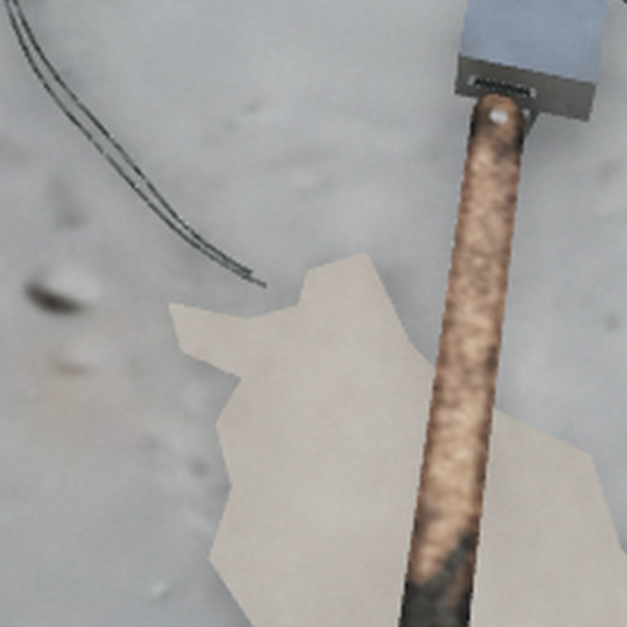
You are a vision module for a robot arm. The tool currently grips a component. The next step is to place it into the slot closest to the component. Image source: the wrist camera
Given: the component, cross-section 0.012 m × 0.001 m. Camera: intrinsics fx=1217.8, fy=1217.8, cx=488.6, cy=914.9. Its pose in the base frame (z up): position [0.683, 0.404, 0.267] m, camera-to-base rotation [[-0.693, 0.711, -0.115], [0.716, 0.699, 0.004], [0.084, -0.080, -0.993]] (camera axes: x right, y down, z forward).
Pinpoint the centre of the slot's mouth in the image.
[502, 87]

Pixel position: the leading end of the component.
[501, 98]

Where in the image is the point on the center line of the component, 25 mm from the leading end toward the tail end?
[492, 170]

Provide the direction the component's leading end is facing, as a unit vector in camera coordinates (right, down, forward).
[0.08, -0.90, 0.43]

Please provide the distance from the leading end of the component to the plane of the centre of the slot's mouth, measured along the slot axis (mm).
1.3 mm

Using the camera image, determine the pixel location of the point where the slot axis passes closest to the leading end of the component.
[502, 91]

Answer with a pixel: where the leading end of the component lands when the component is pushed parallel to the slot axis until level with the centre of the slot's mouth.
[501, 94]

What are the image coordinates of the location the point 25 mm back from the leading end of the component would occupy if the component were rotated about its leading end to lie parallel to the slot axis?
[488, 183]

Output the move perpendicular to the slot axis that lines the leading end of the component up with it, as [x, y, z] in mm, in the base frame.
[-0.3, -0.2, 1.7]

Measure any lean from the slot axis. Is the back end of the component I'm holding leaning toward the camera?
Yes.

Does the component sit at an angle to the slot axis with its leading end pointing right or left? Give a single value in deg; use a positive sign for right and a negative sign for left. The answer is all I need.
-0.8

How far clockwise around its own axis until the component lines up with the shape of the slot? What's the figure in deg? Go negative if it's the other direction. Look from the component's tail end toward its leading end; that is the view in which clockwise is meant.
-2.0

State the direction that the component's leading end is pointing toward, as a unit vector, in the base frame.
[-0.75, -0.57, -0.35]

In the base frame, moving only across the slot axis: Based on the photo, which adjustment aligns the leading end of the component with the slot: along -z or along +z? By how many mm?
+z, 1.7 mm

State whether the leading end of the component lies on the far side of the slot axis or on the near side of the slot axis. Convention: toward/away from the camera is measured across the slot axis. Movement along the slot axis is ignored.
far side

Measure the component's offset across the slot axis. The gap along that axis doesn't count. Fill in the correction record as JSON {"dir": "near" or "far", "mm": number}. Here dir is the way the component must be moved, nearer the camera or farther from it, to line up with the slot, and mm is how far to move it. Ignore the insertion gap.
{"dir": "near", "mm": 1.7}
